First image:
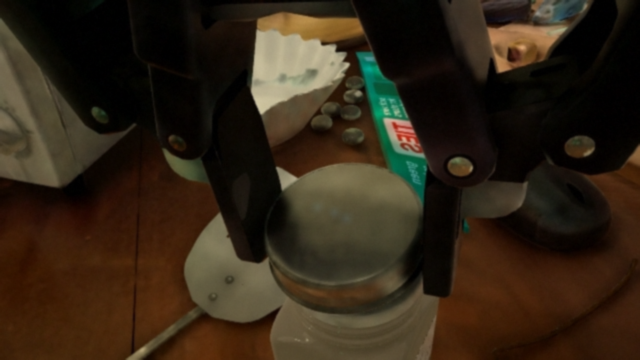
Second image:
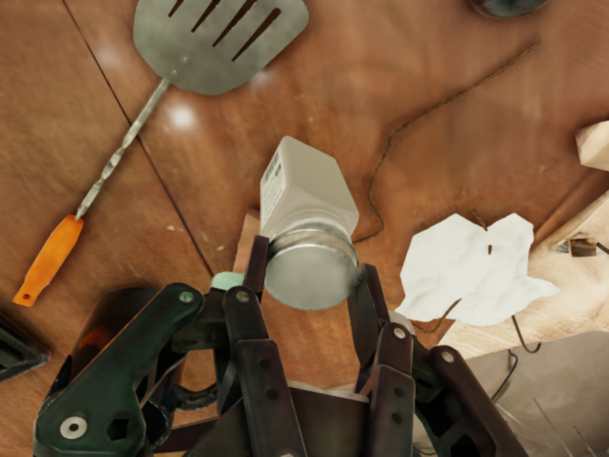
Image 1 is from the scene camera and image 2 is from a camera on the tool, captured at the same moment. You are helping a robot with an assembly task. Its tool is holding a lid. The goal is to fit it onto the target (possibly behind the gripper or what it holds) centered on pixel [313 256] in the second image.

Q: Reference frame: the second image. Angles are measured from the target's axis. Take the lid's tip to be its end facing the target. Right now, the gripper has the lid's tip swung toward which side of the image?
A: Right

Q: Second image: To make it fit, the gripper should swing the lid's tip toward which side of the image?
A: Left

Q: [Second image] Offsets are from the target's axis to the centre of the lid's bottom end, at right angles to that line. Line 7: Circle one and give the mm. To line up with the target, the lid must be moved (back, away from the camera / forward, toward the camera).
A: Back, away from the camera, 0.8 mm

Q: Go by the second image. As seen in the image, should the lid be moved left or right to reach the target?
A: Right

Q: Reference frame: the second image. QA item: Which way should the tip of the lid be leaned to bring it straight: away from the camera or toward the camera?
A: The tip should be leaned 6° away from the camera.

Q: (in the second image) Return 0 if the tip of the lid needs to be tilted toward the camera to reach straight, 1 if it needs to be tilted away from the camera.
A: 1

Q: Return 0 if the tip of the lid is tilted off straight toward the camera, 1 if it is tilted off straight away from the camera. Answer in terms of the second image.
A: 0
